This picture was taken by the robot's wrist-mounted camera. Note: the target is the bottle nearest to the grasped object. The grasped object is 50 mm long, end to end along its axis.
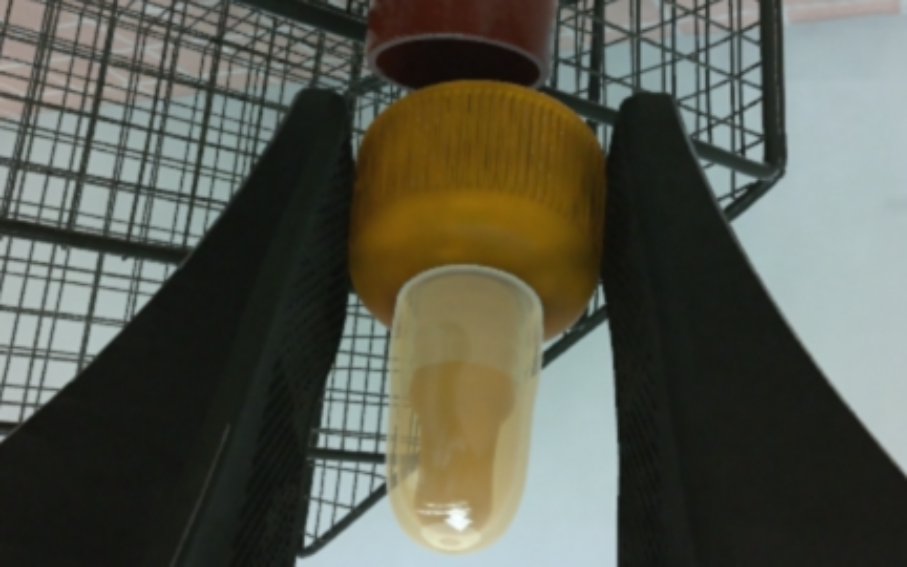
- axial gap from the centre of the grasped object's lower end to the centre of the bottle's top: 12 mm
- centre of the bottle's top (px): [457, 70]
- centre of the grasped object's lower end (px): [480, 169]
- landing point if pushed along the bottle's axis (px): [486, 84]

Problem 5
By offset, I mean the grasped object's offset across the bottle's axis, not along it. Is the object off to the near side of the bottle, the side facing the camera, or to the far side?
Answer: far

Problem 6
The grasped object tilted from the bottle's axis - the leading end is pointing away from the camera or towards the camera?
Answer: away
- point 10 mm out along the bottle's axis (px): [451, 143]
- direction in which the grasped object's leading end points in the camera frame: [0.09, -0.72, 0.69]
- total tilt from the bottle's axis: 28 degrees
